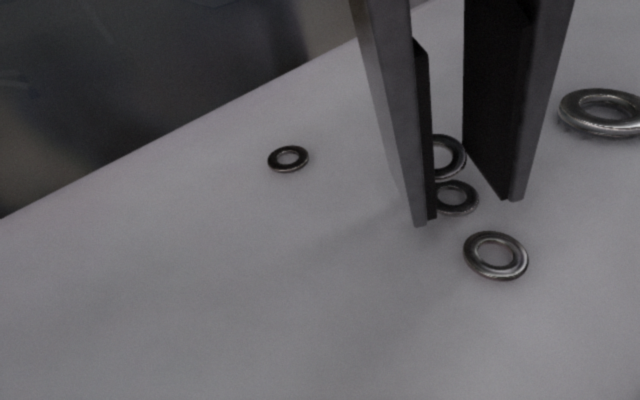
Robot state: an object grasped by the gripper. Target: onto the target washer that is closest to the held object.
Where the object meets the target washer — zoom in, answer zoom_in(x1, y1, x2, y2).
zoom_in(350, 90, 500, 240)
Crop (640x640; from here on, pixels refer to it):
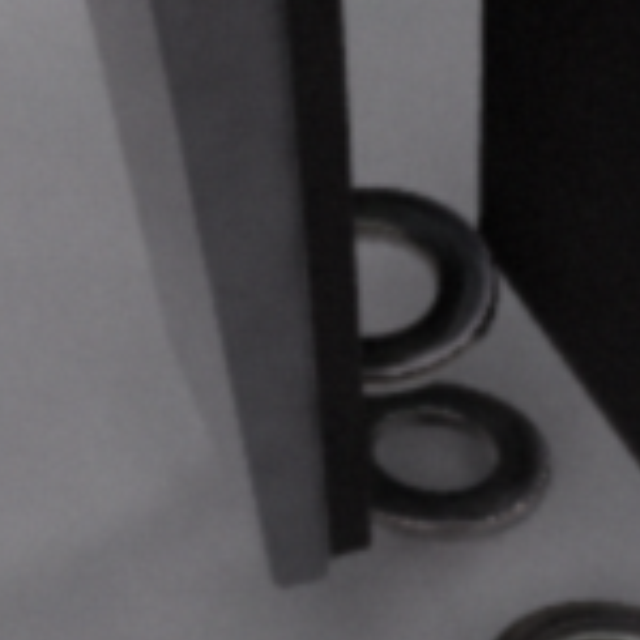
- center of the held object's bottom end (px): (368, 294)
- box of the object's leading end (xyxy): [245, 199, 495, 395]
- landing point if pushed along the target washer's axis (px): (347, 458)
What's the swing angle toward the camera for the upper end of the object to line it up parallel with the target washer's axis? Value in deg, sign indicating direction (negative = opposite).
-18
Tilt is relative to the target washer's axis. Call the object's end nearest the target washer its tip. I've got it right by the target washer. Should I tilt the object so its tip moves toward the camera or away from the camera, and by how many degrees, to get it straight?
Tip toward the camera, 18°
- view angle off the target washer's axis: 48 deg
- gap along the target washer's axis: 18.5 mm
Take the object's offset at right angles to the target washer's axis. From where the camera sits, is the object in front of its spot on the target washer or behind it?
in front
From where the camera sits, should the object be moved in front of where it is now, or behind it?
behind
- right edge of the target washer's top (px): (553, 464)
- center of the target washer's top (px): (434, 449)
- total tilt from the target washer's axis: 18 deg
